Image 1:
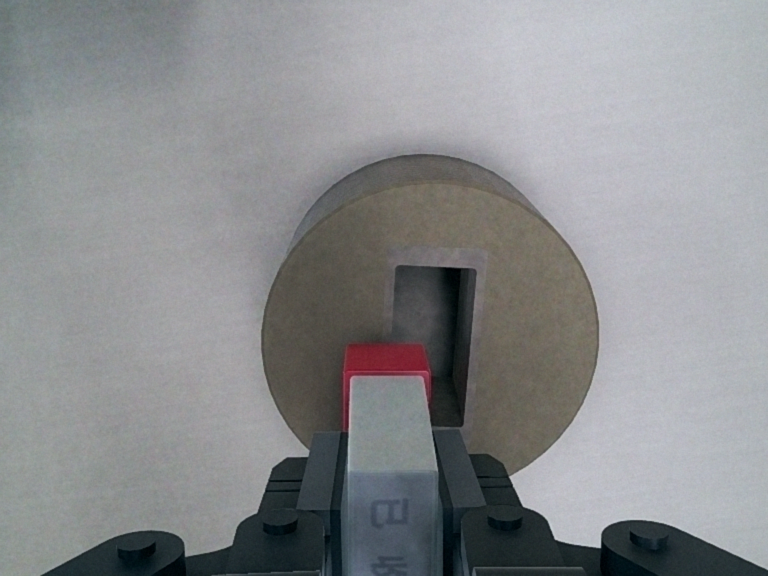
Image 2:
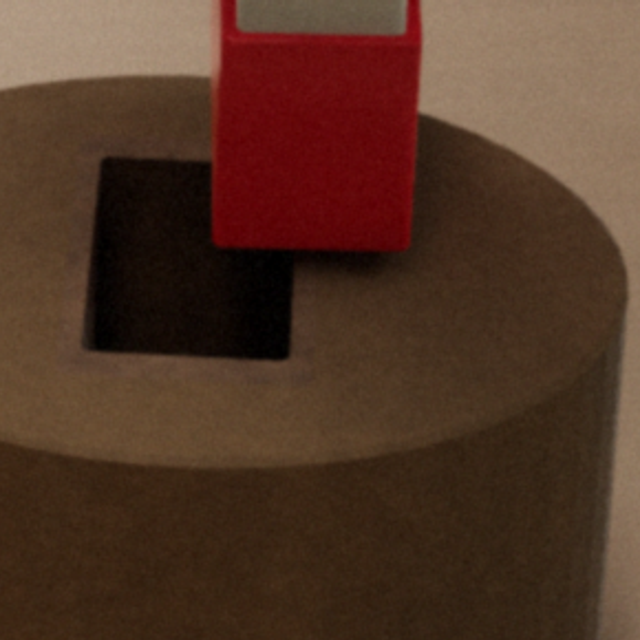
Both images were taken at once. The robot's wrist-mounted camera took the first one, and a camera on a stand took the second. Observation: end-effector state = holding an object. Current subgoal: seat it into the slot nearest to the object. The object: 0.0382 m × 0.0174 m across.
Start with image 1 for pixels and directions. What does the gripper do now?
Tilt the object's back end 7 deg away from the viewer, pivoting on its leading end. Roll it 2 deg clockwise, as seen from its back end. Shift the object 11.9 mm to the right and 15.9 mm toward the viewer. Then push it straight in.
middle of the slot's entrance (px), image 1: (430, 348)
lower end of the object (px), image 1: (384, 424)
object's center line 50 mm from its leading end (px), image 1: (389, 526)
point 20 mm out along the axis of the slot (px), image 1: (436, 384)
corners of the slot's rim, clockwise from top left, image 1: (395, 264), (477, 268), (463, 427), (386, 424)
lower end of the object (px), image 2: (307, 134)
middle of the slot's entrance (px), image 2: (192, 256)
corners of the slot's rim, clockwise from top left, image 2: (101, 156), (298, 166), (289, 361), (80, 350)
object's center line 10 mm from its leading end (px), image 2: (312, 40)
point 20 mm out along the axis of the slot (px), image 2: (202, 50)
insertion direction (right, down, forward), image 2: [-0.01, 0.88, 0.48]
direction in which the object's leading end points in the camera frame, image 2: [0.00, 0.81, 0.59]
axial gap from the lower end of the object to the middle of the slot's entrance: 4.1 mm
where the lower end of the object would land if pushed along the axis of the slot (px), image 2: (305, 176)
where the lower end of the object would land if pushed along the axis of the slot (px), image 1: (384, 416)
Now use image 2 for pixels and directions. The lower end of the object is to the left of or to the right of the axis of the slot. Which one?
right
